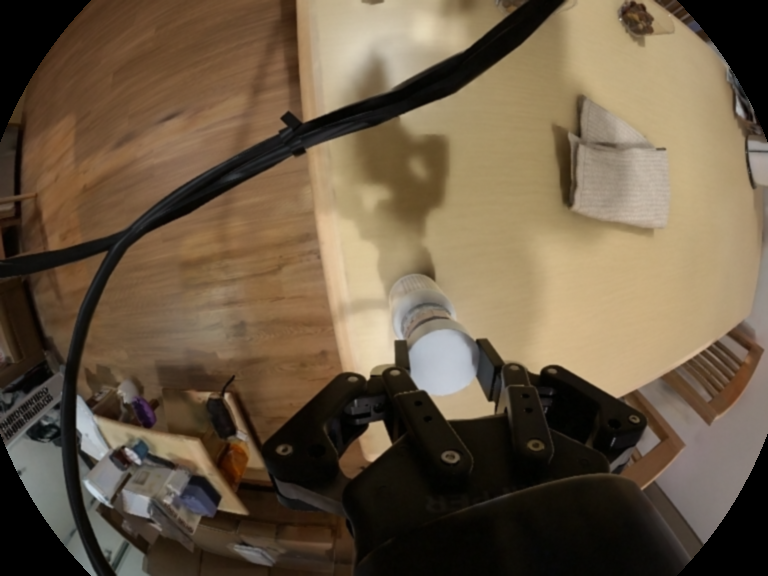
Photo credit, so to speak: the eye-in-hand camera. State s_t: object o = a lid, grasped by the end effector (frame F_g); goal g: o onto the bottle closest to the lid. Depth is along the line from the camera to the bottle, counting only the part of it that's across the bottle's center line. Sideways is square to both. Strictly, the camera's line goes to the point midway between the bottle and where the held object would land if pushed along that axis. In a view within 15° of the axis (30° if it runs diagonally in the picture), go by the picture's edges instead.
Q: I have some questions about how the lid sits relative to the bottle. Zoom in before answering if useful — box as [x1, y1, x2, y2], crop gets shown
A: [380, 280, 510, 410]
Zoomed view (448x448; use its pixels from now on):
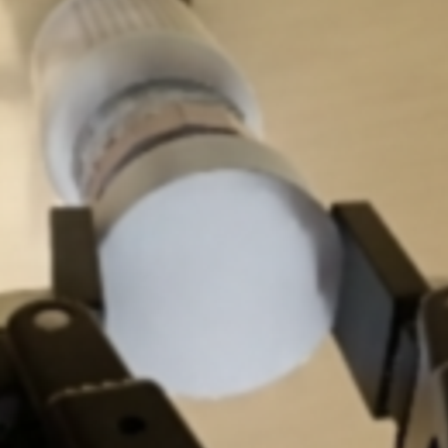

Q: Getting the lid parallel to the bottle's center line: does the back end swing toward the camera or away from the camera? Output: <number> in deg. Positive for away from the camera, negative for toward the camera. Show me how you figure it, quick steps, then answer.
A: Leading end at [206, 248]
10 mm back along its center line: [214, 273]
If it were straight, that would be at [219, 275]
The difference has a component of 4.3 px toward the camera
At about 4.8 px/mm, that's 4.3 / 4.8 = 0.9 mm
Its back end leans asin(0.9 / 10) = 5° that way, so its leading end points away from the camera
Answer: 5
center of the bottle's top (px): [190, 214]
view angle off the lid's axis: 27 degrees
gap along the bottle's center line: 13.8 mm
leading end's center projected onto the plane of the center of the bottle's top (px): [191, 214]
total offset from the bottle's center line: 0.2 mm
